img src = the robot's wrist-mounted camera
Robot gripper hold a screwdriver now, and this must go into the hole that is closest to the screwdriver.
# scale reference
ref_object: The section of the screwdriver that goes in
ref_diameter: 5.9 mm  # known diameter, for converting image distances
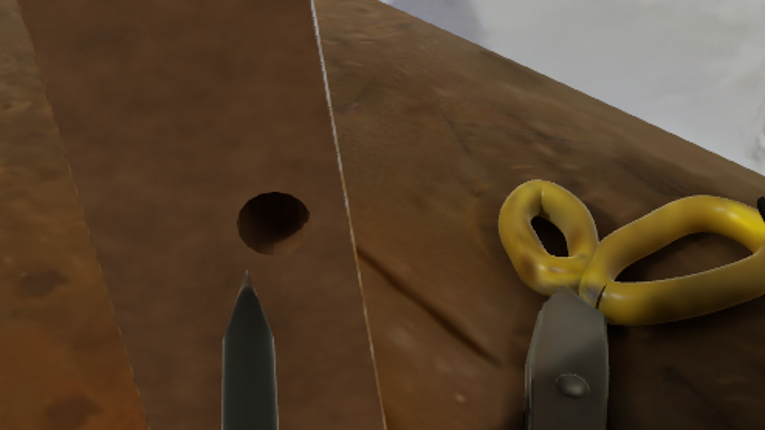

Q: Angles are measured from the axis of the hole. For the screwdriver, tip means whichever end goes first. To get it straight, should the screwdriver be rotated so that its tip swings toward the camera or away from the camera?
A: Away from the camera

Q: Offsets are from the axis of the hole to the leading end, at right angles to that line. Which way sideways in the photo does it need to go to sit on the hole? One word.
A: right

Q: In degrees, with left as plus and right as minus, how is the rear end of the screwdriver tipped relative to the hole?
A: -2.4°

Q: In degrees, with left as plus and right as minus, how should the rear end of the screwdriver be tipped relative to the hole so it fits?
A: +2.4°

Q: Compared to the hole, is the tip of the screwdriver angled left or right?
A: Left.

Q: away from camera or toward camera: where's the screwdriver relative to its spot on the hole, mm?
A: toward camera, 1.4 mm
